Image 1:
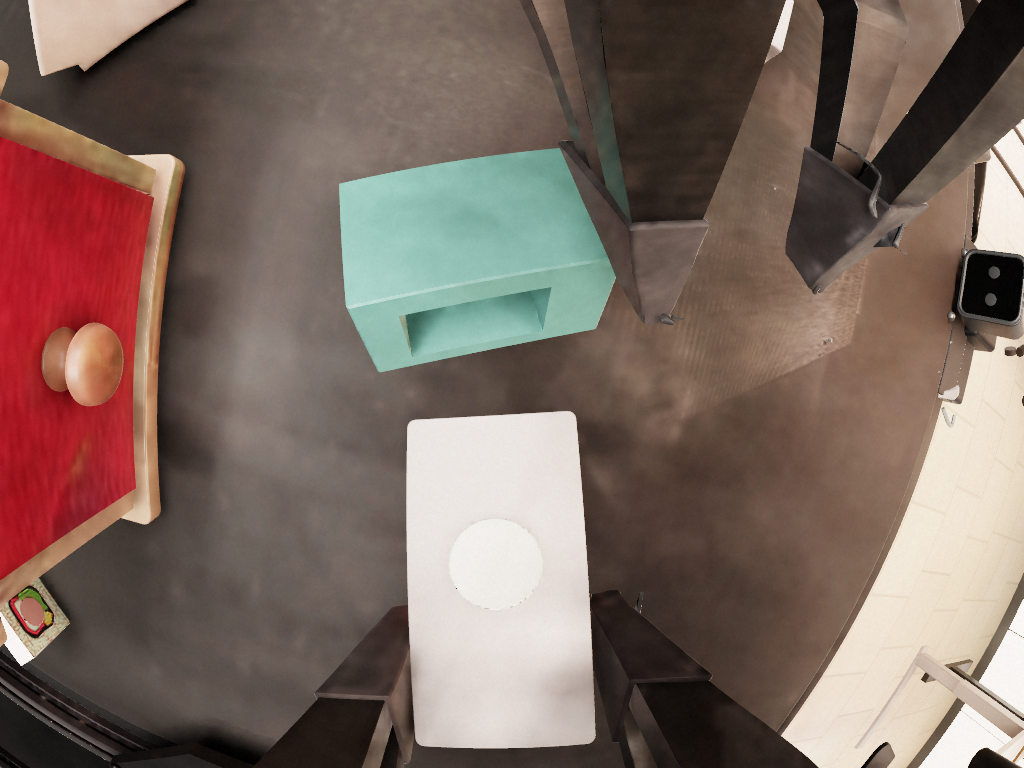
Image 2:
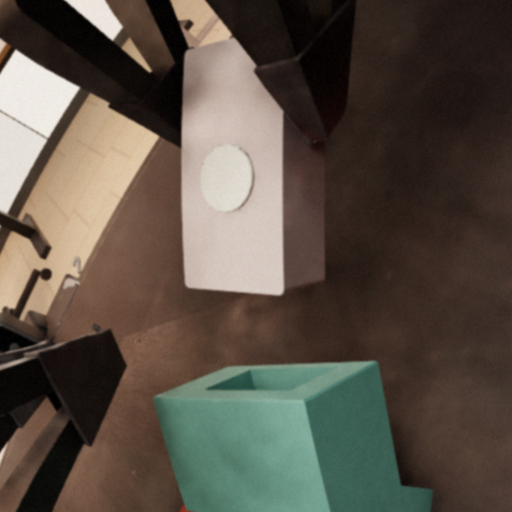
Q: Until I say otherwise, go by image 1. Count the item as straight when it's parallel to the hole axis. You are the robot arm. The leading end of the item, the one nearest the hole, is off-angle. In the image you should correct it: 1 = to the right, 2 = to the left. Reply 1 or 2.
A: 2
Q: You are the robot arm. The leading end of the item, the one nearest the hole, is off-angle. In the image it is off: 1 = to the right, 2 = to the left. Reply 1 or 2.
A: 1
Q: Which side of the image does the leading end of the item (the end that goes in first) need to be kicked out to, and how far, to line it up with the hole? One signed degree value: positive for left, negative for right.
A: 11°
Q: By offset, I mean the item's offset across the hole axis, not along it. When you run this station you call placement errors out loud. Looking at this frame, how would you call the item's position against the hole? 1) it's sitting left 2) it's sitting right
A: 1
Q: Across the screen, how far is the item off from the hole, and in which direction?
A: 2 mm to the left
